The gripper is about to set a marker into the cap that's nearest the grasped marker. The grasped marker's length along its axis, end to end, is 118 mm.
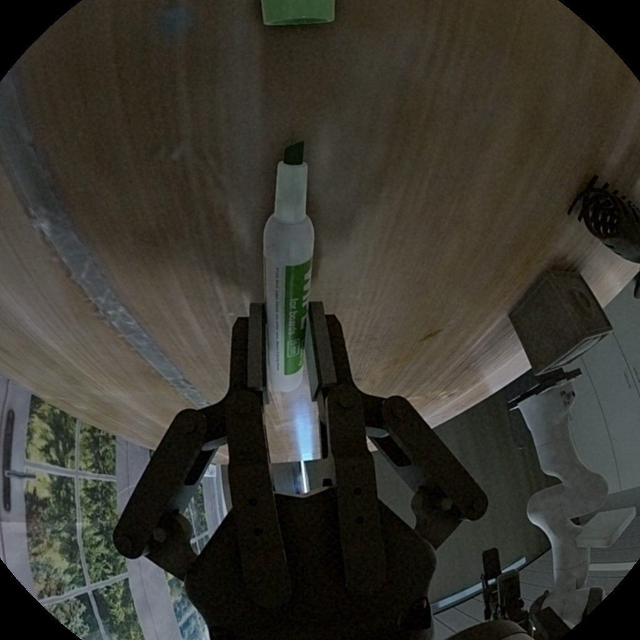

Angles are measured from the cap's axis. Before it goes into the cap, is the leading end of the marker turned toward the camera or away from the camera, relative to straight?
away
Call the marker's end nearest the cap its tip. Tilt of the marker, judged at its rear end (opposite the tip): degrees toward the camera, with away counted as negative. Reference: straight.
8°
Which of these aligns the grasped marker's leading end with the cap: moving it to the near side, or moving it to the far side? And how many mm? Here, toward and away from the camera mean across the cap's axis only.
Can't tell exactly from this view: somewhere between 3.0 mm to the near side and 8.0 mm to the far side. I'd look again from closer, or from another side.
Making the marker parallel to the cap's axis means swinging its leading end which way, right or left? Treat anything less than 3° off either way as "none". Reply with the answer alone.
Left
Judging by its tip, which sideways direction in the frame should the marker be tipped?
Left
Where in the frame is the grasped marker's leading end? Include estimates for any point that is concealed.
[298, 140]
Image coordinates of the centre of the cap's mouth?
[299, 21]
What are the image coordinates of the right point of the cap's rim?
[329, 20]
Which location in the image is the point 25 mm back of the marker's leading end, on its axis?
[292, 220]
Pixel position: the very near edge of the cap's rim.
[299, 18]
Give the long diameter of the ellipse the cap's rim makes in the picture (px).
60
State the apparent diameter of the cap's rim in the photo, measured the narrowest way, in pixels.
5
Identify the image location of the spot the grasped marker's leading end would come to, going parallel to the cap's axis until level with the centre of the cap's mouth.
[290, 21]
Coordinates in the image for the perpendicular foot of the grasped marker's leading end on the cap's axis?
[304, 137]
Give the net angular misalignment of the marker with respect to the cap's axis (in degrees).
11
